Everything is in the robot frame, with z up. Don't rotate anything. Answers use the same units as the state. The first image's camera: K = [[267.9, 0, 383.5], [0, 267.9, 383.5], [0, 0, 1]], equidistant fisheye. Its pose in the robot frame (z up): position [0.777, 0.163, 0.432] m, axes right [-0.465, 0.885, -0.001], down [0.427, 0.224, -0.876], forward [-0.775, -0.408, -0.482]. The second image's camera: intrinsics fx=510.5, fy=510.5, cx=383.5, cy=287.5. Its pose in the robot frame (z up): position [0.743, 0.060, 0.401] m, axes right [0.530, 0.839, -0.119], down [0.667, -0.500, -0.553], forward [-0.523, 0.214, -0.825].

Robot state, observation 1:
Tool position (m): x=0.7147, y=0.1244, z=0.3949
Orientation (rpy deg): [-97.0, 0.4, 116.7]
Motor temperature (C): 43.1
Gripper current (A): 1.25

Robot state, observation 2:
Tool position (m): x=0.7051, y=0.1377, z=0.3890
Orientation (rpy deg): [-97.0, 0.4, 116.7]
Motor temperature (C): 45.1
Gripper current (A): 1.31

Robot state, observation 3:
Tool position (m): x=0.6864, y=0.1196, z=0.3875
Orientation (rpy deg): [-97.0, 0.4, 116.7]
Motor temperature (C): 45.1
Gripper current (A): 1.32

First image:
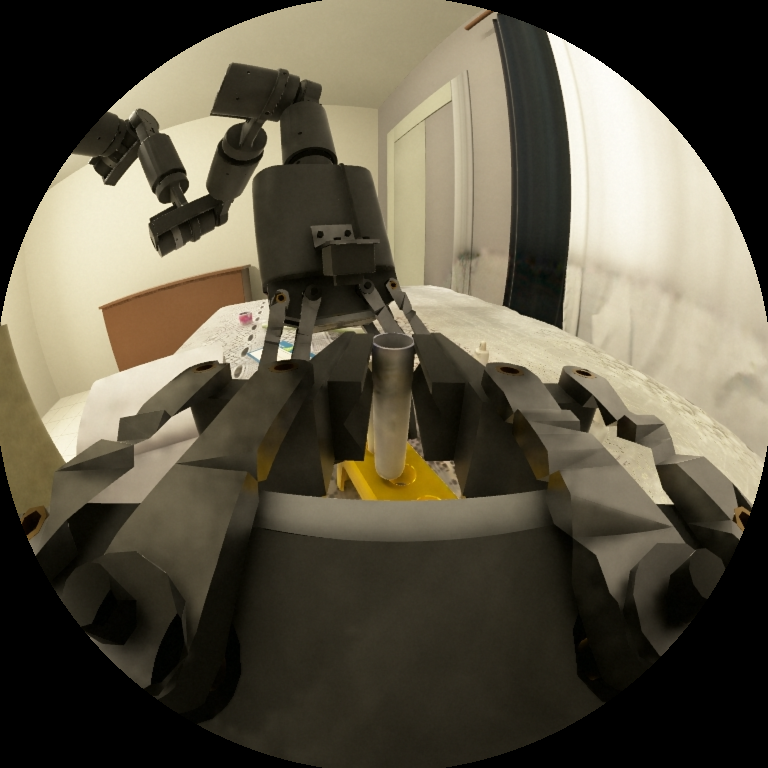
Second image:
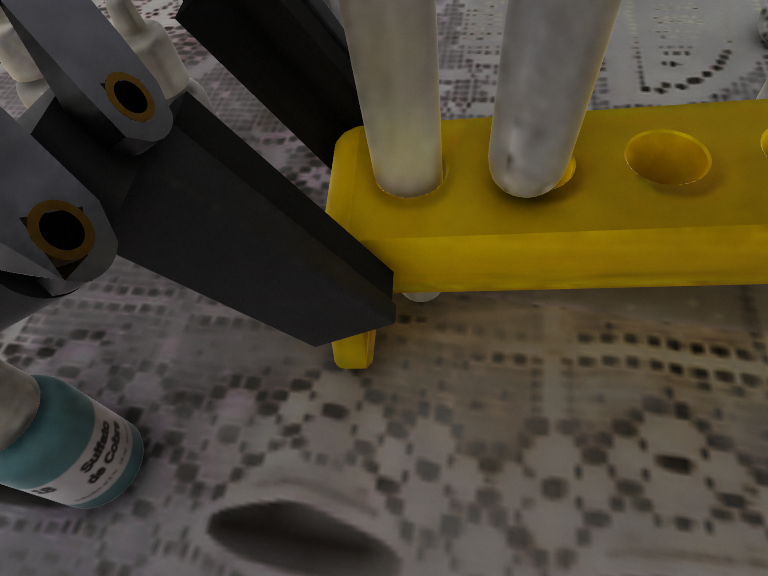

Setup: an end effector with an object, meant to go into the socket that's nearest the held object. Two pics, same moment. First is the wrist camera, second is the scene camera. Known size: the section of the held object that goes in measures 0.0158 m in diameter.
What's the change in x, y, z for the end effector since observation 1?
x=-0.0283, y=-0.0048, z=-0.0074
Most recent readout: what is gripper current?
1.32 A
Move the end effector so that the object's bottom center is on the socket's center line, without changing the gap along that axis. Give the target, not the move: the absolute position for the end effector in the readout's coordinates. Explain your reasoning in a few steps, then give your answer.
Now at x=0.6864, y=0.1196, z=0.3875
Move by x=-0.0029, y=0.0060, z=0.0000
x: 0.6864 - 0.0029 = 0.6835
y: 0.1196 + 0.0060 = 0.1256
z: 0.3875 + 0.0000 = 0.3875
=> x=0.6835, y=0.1256, z=0.3875
